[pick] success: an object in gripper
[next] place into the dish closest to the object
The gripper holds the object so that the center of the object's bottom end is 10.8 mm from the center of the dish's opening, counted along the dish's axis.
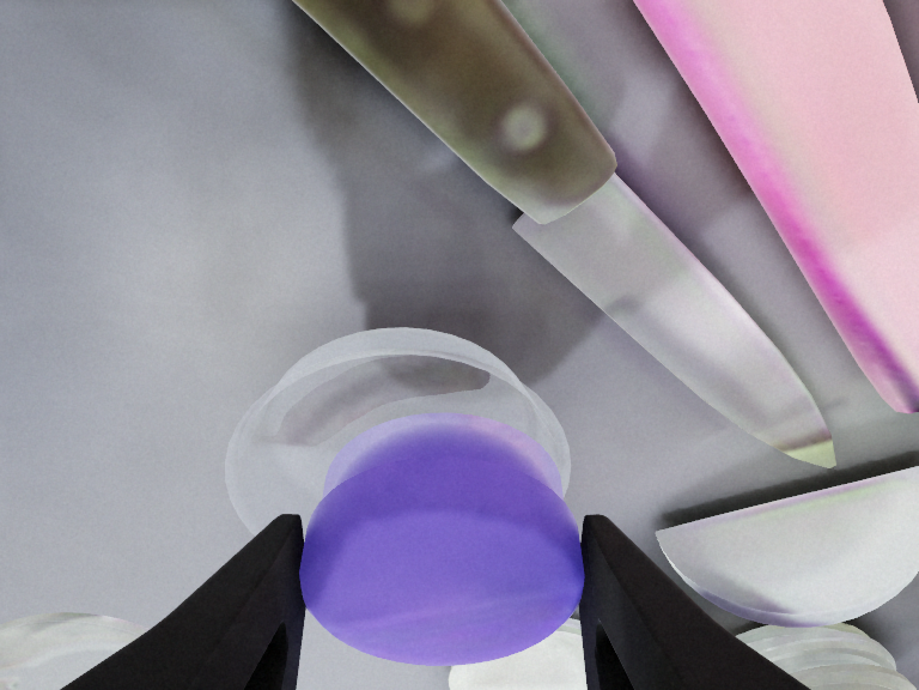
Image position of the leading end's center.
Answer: [443, 494]
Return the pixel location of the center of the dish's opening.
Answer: [400, 481]
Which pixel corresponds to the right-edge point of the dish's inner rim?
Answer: [561, 475]
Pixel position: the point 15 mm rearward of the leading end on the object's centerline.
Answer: [442, 577]
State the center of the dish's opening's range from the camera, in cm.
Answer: 14.3 cm
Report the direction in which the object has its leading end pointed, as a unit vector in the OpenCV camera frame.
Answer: [0.00, -0.65, 0.76]
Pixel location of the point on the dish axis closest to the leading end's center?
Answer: [400, 530]
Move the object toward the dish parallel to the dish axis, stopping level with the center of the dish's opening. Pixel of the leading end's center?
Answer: [440, 446]
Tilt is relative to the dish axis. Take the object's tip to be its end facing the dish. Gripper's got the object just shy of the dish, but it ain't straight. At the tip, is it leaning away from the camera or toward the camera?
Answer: Toward
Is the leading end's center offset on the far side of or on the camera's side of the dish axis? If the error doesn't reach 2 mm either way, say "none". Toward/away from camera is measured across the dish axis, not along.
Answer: Camera's side
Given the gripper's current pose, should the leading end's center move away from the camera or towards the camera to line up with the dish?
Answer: Away
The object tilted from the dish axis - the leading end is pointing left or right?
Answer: Right
